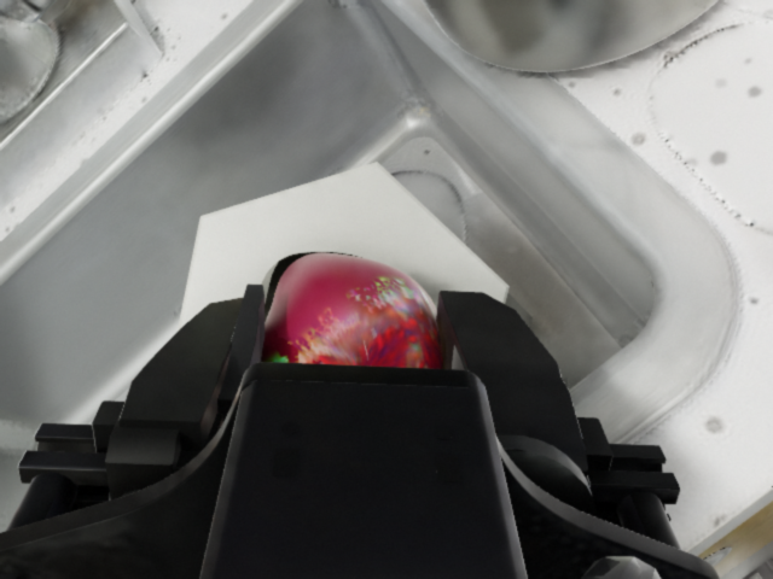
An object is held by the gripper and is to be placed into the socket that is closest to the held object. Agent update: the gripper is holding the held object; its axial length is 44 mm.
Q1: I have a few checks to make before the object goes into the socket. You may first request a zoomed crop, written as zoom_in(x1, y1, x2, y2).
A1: zoom_in(130, 100, 530, 500)
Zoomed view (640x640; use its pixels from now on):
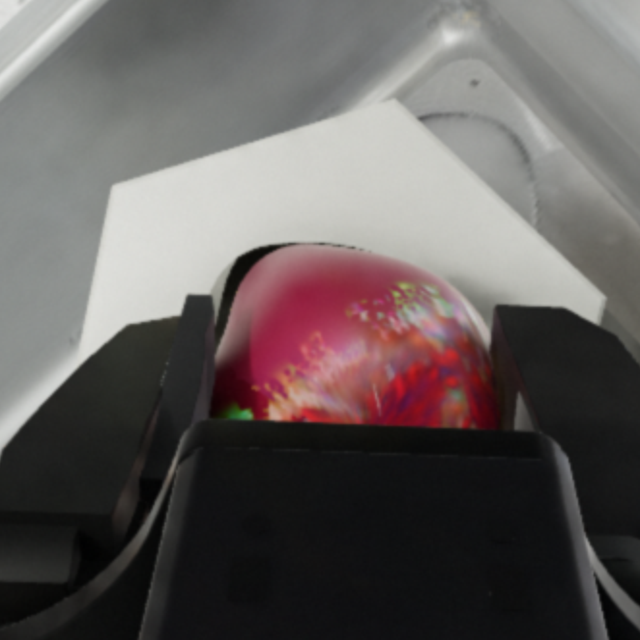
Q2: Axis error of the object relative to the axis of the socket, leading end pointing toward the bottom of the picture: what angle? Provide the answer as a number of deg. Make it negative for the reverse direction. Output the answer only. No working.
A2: 1
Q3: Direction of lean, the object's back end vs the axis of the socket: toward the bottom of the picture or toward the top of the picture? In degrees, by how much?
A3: 1° up
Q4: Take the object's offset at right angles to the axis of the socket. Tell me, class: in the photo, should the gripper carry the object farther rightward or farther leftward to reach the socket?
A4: It should carry it farther leftward.
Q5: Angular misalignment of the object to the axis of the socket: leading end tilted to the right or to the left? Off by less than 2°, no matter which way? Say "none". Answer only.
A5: none
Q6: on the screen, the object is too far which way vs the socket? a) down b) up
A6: b
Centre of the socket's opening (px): [330, 382]
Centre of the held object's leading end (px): [353, 378]
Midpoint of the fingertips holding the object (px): [355, 382]
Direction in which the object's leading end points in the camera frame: [-0.04, -0.11, 0.99]
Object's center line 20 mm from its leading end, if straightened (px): [351, 408]
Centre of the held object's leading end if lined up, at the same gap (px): [329, 385]
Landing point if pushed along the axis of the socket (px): [353, 375]
